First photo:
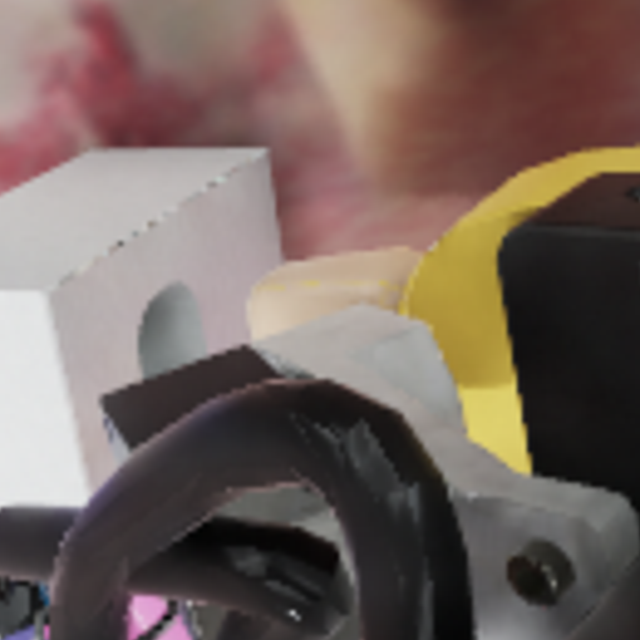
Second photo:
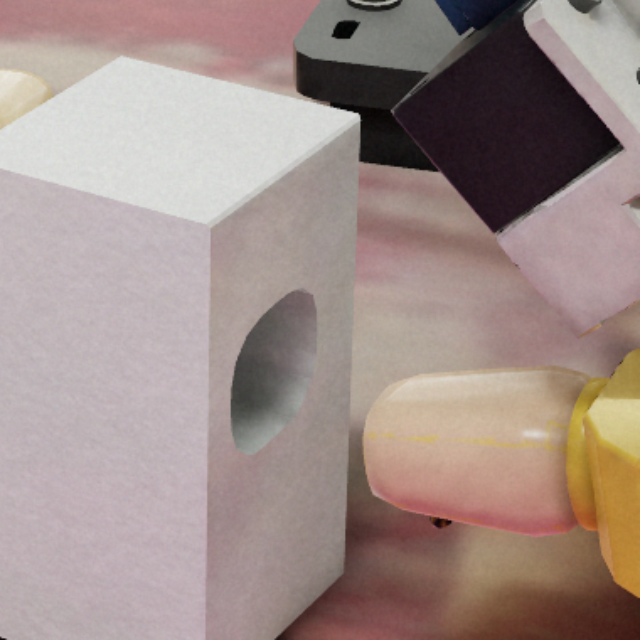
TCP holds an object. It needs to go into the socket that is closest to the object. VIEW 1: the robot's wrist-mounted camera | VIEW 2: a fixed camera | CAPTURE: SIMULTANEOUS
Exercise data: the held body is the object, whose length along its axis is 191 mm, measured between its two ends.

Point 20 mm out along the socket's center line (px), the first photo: (266, 361)
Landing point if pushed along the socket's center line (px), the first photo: (193, 316)
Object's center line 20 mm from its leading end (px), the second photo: (498, 447)
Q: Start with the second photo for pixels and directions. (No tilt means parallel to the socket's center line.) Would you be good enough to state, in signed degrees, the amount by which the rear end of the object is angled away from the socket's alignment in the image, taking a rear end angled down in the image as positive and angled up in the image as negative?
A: -12°
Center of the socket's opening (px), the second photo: (275, 370)
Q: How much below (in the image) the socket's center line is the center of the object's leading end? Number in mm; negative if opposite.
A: 5.7
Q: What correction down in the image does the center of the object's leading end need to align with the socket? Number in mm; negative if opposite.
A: -5.7
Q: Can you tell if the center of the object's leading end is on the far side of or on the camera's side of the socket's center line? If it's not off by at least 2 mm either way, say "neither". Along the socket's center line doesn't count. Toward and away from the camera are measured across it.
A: Far side
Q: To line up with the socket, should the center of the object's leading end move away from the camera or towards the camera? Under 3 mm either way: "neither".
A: Towards
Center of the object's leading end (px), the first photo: (273, 319)
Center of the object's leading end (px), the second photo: (382, 439)
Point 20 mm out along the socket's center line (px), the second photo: (384, 403)
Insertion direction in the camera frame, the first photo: [-0.93, -0.05, 0.37]
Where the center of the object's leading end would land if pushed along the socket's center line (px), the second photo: (287, 411)
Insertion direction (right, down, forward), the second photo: [-0.84, -0.24, 0.49]
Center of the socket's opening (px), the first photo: (174, 356)
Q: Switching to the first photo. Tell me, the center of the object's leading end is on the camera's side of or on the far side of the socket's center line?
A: Far side
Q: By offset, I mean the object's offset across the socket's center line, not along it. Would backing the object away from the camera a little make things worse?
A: Yes
